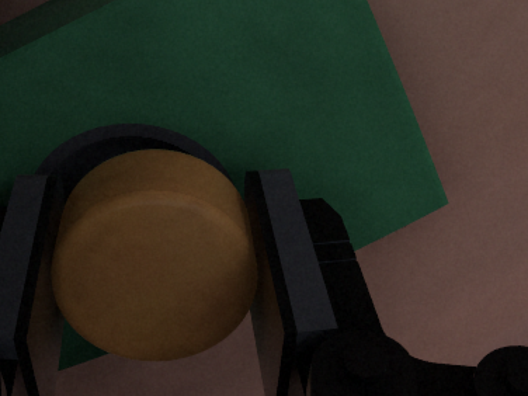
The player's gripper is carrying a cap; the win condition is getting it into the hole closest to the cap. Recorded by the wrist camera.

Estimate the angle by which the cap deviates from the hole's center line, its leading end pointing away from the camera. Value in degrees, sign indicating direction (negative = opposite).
5
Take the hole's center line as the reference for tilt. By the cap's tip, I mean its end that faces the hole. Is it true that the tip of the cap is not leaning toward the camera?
Yes
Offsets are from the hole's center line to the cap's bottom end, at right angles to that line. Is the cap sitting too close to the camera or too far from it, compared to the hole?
Too close
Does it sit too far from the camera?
No.
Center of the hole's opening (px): [132, 219]
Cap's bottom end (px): [155, 232]
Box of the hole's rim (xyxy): [38, 136, 226, 292]
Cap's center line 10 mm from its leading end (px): [155, 263]
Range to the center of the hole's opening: 13.8 cm
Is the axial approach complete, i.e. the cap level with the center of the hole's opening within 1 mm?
No
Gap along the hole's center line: 16 mm
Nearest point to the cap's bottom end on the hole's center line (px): [130, 270]
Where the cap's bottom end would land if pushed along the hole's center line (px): [154, 183]
